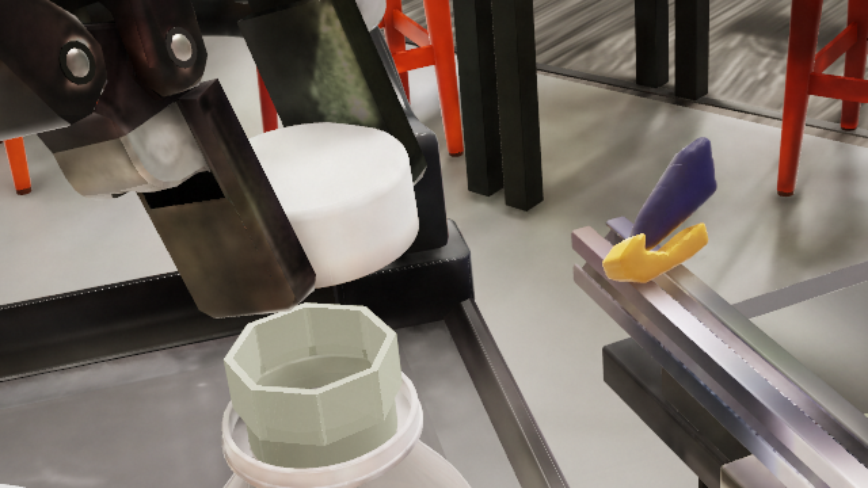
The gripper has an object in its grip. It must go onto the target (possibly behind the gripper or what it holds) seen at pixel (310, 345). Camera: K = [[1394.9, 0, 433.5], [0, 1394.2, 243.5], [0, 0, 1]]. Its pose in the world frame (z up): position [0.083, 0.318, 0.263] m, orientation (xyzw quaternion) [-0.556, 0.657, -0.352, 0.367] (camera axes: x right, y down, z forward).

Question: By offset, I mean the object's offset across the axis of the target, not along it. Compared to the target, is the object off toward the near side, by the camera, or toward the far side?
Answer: Toward the far side, 9 mm.

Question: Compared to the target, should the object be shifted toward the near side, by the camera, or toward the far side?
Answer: Toward the near side, 9 mm.

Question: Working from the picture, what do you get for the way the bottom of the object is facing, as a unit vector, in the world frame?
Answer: [0.02, -0.01, -1.00]

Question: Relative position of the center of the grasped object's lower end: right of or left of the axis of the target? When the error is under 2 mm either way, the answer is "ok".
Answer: right

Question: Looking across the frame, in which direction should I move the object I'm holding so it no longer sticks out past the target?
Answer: To the left.

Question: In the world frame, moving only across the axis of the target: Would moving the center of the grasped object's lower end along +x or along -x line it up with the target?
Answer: -x

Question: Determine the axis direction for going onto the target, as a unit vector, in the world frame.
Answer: [0.00, 0.00, -1.00]

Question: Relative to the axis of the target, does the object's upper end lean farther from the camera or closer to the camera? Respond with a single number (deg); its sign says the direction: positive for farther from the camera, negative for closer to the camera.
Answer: -1

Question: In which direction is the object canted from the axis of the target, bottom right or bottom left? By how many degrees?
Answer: 1° right

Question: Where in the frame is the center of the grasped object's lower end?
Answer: [317, 236]

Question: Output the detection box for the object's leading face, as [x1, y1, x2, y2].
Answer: [215, 188, 418, 291]

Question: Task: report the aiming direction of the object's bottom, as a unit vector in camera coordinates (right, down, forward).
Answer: [0.10, 0.86, 0.50]

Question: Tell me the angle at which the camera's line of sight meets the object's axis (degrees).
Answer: 61

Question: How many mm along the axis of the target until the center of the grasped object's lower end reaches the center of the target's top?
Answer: 15 mm
